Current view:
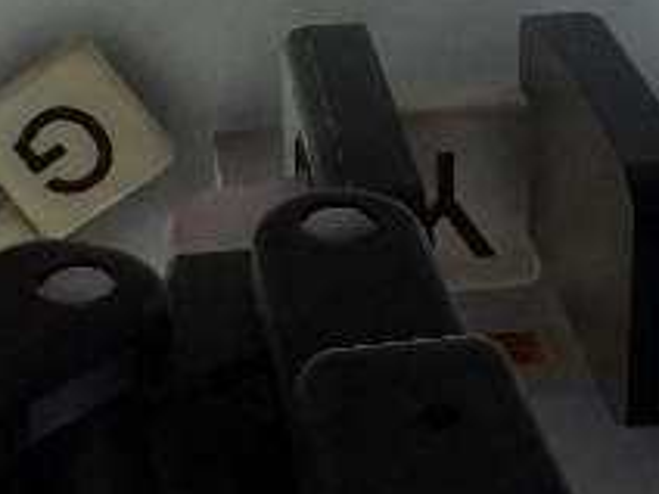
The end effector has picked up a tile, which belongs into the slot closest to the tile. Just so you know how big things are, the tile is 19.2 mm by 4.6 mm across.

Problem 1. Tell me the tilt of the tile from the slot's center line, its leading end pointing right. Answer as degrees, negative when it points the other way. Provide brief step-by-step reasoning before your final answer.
Leading end at (436, 283)
10 mm back along its center line: (437, 190)
If it were straight, that would be at (434, 188)
The difference has a component of 2.4 px right
At about 10.8 px/mm, that's 2.4 / 10.8 = 0.2 mm
Its rear end leans asin(0.2 / 10) = 1° that way, so its leading end points left
Answer: -1
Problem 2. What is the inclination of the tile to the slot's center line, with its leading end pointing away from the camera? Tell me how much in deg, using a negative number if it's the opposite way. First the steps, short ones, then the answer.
Leading end at (436, 283)
10 mm back along its center line: (437, 190)
If it were straight, that would be at (434, 188)
The difference has a component of 1.4 px closer to the camera
At about 4.67 px/mm, that's 1.4 / 4.67 = 0.3 mm
Its rear end leans asin(0.3 / 10) = 2° that way, so its leading end points farther from the camera
Answer: 2
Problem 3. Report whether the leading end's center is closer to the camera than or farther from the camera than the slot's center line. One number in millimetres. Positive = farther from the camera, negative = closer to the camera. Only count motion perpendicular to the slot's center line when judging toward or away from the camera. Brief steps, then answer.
Leading end at (436, 283), slot at (433, 353)
Gap along the axis ≈ 6.0 mm
Pushed straight in, it lands at (437, 339)
Its miss has a component of 14.3 px farther from the camera
Scale that way ≈ 5.37 px/mm
Offset = 14.3 / 5.37 = 2.7 mm
Answer: 2.7
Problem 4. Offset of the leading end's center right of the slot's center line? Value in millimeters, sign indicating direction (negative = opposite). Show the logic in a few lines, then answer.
Leading end at (436, 283), slot at (433, 353)
Gap along the axis ≈ 6.0 mm
Pushed straight in, it lands at (437, 339)
Its miss has a component of 3.9 px right
Scale that way ≈ 10.55 px/mm
Offset = 3.9 / 10.55 = 0.4 mm
Answer: 0.4
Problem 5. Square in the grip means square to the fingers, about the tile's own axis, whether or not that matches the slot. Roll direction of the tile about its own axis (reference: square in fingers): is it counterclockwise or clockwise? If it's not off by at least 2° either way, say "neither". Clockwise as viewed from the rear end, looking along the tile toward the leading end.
neither
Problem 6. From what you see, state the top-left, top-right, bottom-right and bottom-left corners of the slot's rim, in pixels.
(322, 345), (534, 330), (547, 361), (330, 377)
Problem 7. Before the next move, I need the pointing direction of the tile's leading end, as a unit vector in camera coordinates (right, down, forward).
[0.04, 0.93, 0.36]
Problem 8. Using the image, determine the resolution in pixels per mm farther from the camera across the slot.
5.4
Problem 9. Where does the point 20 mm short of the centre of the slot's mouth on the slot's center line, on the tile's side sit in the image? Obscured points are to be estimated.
(430, 162)
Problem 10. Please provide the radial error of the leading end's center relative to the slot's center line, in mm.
2.7 mm
